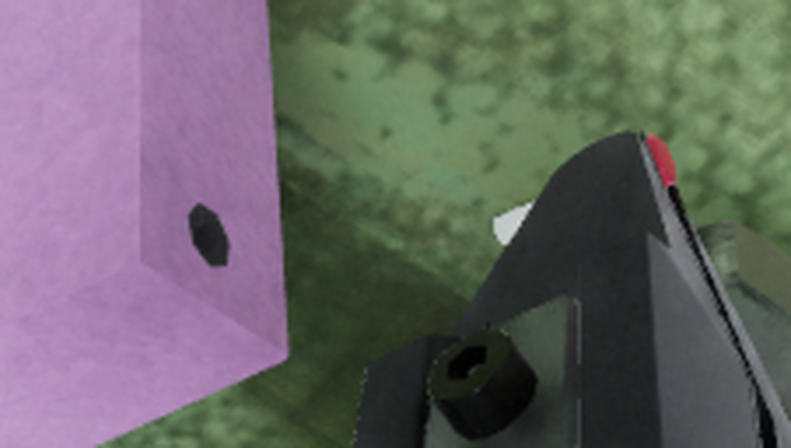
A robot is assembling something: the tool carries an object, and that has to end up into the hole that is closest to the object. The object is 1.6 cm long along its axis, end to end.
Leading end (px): (498, 233)
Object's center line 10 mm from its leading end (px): (605, 184)
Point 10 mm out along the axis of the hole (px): (312, 186)
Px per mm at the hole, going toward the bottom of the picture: 12.7
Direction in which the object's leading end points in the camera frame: [-0.85, 0.45, 0.27]
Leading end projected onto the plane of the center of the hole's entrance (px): (308, 320)
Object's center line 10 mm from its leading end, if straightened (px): (605, 184)
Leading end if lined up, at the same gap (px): (407, 140)

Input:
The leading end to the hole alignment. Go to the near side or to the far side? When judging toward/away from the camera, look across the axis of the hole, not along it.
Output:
Near side

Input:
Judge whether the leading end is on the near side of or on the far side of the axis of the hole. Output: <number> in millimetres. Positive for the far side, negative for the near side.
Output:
9.6

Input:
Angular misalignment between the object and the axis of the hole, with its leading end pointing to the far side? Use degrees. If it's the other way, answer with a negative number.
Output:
1

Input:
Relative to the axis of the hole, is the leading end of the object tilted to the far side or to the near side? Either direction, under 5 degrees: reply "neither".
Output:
neither

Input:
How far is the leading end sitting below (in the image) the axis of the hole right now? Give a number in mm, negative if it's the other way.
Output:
9.6
